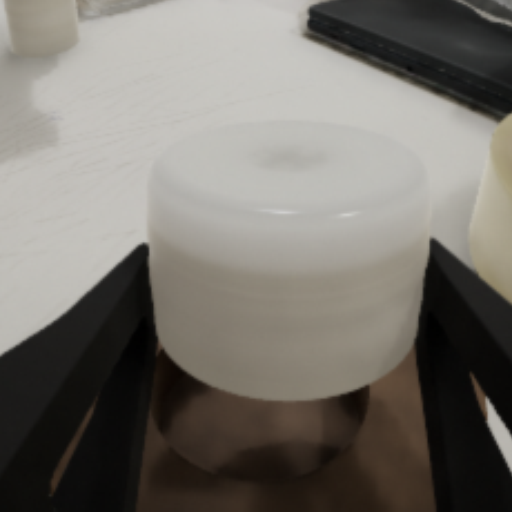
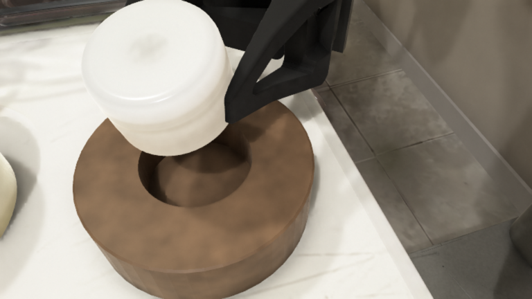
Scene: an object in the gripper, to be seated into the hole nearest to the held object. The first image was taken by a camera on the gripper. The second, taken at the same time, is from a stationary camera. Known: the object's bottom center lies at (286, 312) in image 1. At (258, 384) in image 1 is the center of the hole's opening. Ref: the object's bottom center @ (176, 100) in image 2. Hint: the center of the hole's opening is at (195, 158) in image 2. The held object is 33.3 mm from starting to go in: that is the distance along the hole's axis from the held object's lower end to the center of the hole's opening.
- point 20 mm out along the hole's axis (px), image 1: (257, 336)
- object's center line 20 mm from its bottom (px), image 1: (288, 227)
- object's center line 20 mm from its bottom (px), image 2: (161, 72)
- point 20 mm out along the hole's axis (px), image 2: (189, 130)
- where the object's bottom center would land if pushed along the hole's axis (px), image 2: (188, 148)
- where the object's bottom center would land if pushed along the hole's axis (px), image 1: (283, 397)
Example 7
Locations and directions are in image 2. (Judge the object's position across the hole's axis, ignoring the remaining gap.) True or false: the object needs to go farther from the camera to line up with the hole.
False
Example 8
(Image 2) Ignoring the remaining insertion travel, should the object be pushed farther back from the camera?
No.
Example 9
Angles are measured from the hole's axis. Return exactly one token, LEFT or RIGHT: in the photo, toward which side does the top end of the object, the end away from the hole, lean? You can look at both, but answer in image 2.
LEFT
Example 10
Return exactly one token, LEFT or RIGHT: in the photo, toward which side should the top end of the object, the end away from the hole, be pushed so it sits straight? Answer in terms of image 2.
RIGHT
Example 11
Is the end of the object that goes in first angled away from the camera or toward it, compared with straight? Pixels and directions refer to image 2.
away
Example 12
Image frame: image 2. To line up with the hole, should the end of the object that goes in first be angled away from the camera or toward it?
toward
